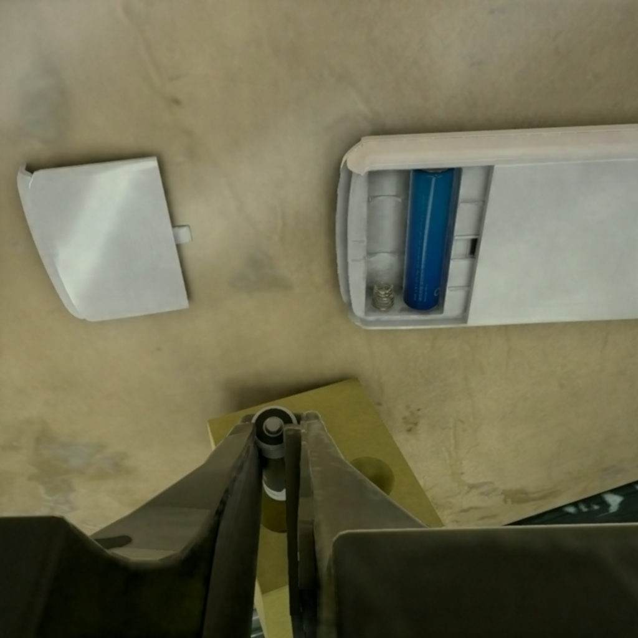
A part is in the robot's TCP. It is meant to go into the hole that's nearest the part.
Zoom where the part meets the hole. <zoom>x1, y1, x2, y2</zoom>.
<zoom>180, 380, 380, 580</zoom>
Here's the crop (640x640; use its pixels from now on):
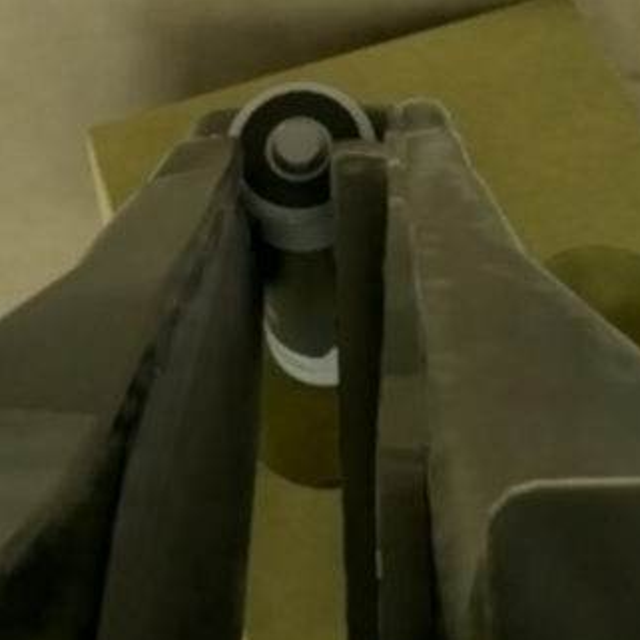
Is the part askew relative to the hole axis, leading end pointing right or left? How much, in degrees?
right, 1°
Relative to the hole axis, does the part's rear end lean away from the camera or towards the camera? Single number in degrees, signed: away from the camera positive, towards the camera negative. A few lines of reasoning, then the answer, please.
Leading end at (327, 327)
30 mm back along its center line: (309, 209)
If it were straight, that would be at (311, 105)
The difference has a component of 92.6 px towards the camera
At about 10.46 px/mm, that's 92.6 / 10.46 = 8.9 mm
Its rear end leans asin(8.9 / 30) = 17° that way, so its leading end points away from the camera
=> -17
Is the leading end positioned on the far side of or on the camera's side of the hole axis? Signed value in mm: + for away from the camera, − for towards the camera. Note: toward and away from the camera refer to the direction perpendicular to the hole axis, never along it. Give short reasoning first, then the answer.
Leading end at (327, 327), hole at (330, 407)
Gap along the axis ≈ 5.2 mm
Pushed straight in, it lands at (329, 360)
Its miss has a component of 46.3 px away from the camera
Scale that way ≈ 9.97 px/mm
Offset = 46.3 / 9.97 = 4.6 mm
=> 4.6
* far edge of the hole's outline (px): (325, 330)
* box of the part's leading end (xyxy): [268, 269, 386, 386]
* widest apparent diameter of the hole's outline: 179 px
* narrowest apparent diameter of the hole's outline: 158 px
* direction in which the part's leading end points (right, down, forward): [-0.01, 0.52, 0.85]
